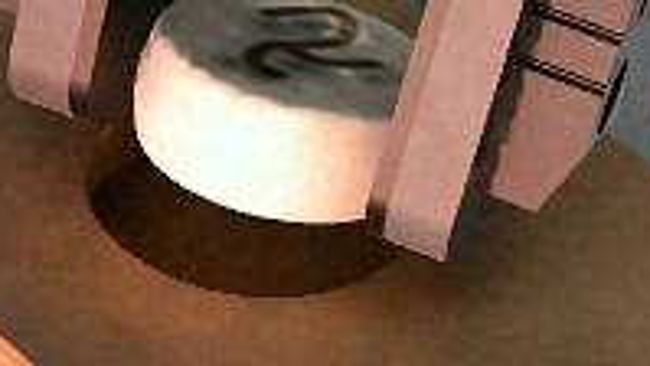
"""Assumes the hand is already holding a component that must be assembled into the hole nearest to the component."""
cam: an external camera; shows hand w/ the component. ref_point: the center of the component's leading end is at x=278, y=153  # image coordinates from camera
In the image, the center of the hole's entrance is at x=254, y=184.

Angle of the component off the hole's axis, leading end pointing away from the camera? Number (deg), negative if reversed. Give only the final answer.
-10
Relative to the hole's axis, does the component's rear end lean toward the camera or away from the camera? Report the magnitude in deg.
10° away
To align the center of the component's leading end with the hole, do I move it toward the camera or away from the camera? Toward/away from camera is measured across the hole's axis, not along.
toward
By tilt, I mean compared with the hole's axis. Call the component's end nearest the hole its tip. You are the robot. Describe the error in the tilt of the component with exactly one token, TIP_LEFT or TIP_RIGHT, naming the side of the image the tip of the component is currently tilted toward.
TIP_LEFT
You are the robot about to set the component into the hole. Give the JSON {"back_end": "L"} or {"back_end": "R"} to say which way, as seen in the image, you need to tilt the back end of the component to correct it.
{"back_end": "L"}
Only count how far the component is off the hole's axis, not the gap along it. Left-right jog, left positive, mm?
1.4 mm
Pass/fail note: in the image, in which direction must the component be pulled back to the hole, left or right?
Left
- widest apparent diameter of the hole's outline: 333 px
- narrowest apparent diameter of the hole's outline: 206 px
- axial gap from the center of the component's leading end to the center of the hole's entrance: 2.8 mm
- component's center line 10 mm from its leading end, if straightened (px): x=296, y=56
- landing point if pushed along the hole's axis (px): x=273, y=179
